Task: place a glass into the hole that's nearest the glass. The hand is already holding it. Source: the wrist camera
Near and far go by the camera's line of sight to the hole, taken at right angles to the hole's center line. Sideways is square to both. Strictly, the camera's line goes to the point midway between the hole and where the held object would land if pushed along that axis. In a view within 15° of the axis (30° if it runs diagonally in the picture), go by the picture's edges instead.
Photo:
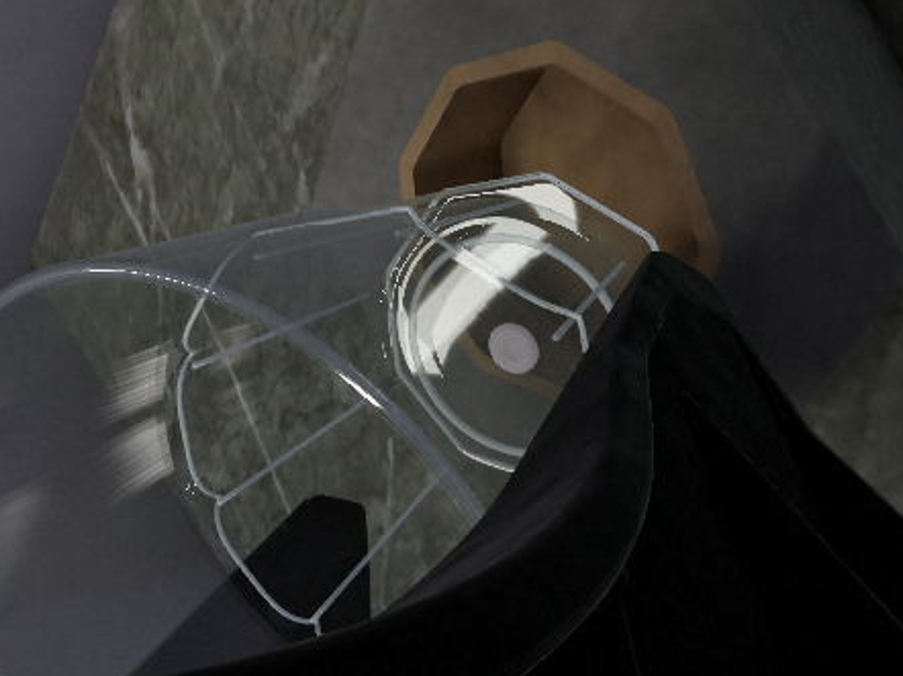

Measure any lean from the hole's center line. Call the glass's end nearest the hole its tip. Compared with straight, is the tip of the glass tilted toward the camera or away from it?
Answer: The tip is tilted 10° away from the camera.

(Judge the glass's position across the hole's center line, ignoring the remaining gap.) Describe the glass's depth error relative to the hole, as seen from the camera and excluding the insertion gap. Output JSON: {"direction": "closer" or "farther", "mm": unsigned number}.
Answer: {"direction": "closer", "mm": 3.6}

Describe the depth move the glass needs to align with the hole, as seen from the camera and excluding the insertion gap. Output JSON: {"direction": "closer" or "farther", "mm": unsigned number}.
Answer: {"direction": "farther", "mm": 3.6}

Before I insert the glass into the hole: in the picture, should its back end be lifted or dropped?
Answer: Lifted

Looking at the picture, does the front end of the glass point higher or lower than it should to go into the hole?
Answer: higher
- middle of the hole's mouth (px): [538, 233]
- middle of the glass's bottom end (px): [529, 333]
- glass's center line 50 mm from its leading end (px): [397, 458]
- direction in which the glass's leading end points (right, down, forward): [0.43, -0.28, 0.86]
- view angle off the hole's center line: 37°
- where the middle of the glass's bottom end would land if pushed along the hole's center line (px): [589, 296]
